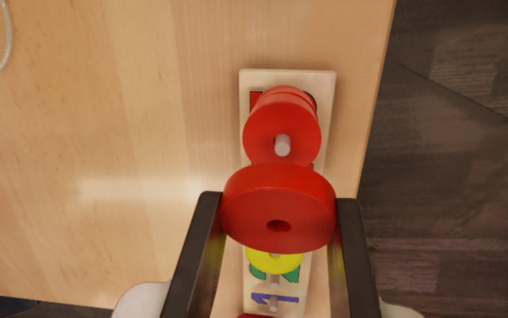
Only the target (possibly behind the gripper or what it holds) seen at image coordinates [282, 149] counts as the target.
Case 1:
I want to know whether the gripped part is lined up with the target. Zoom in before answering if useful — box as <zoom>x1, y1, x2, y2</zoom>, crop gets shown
<zoom>180, 110, 370, 300</zoom>
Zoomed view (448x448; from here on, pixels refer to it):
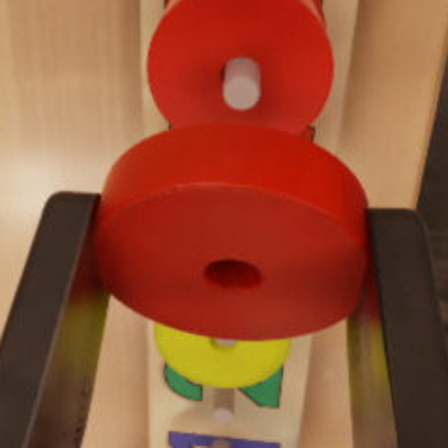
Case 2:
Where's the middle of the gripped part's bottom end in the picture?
(232, 212)
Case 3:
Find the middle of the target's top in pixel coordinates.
(241, 94)
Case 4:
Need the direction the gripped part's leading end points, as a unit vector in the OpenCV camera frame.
[0.13, -0.70, 0.70]
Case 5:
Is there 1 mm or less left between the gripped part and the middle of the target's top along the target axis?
no
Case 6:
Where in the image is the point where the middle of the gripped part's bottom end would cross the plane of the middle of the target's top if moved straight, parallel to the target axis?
(238, 114)
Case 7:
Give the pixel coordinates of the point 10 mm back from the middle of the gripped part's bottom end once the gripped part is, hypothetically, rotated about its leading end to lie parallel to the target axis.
(229, 256)
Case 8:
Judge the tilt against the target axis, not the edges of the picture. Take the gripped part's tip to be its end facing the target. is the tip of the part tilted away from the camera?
no
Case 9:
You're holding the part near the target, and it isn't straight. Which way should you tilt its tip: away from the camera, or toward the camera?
away
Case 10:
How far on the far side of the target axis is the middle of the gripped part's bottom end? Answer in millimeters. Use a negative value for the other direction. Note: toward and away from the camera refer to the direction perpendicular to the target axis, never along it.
4.0
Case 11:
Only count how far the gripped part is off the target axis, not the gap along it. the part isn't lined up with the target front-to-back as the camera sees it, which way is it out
back, away from the camera
